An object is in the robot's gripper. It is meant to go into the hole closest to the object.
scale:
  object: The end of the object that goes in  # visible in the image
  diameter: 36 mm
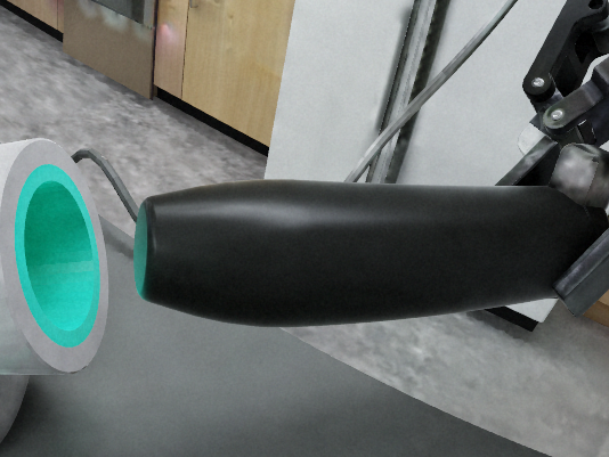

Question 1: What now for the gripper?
Swing the object's back end 11° toward the top of the picture and 27° nearer to the camera, pivoting on its leading end. Then slide it straight in.
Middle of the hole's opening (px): (62, 255)
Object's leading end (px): (139, 248)
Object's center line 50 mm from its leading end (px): (329, 253)
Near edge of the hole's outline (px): (25, 258)
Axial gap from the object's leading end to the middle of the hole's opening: 20.7 mm
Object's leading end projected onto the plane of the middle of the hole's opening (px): (62, 256)
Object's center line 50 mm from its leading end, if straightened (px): (350, 214)
